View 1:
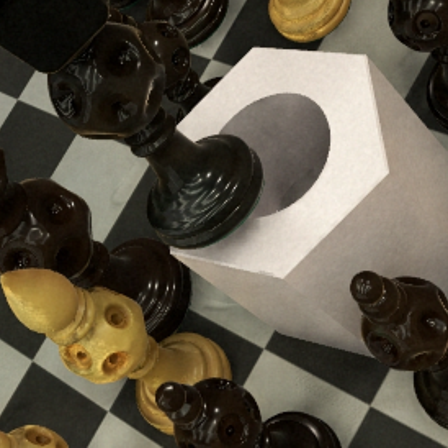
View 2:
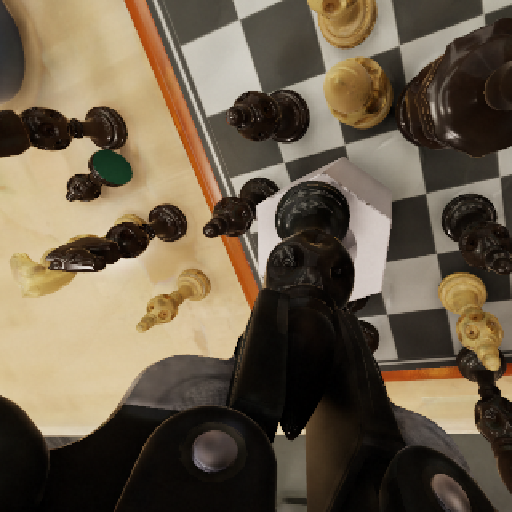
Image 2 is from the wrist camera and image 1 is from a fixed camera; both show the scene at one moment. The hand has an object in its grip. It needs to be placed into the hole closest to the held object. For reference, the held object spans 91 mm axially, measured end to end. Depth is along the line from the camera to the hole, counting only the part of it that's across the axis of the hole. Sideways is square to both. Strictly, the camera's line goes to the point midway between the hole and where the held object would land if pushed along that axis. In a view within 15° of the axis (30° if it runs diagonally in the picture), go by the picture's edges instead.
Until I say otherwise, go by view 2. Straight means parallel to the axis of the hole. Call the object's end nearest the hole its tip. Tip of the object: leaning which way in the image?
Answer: Left

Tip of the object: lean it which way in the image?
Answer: Right

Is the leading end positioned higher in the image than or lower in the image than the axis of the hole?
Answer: Higher

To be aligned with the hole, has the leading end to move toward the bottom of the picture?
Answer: Yes

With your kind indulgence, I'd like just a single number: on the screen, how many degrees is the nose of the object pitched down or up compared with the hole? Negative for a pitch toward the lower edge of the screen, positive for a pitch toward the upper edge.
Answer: +6°

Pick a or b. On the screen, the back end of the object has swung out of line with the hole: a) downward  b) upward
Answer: a

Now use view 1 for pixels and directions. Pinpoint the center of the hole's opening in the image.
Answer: [266, 154]

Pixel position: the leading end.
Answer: [211, 200]

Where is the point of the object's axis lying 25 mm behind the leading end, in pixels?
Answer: [155, 137]

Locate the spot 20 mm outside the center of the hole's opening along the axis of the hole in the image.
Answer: [226, 117]

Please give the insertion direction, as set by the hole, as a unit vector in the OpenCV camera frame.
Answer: [0.54, 0.45, 0.71]

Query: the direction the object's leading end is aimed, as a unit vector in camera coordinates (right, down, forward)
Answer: [0.56, 0.61, 0.56]

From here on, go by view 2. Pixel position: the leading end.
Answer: [313, 215]

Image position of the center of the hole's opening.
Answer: [319, 249]

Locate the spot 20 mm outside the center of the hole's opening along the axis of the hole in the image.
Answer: [308, 268]

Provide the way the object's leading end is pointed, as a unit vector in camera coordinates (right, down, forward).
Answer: [0.01, -0.47, 0.89]

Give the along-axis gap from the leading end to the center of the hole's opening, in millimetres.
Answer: 5

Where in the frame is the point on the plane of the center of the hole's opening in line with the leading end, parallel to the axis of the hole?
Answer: [316, 212]

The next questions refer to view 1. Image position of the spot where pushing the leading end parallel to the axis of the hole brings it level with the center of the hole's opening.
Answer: [221, 208]
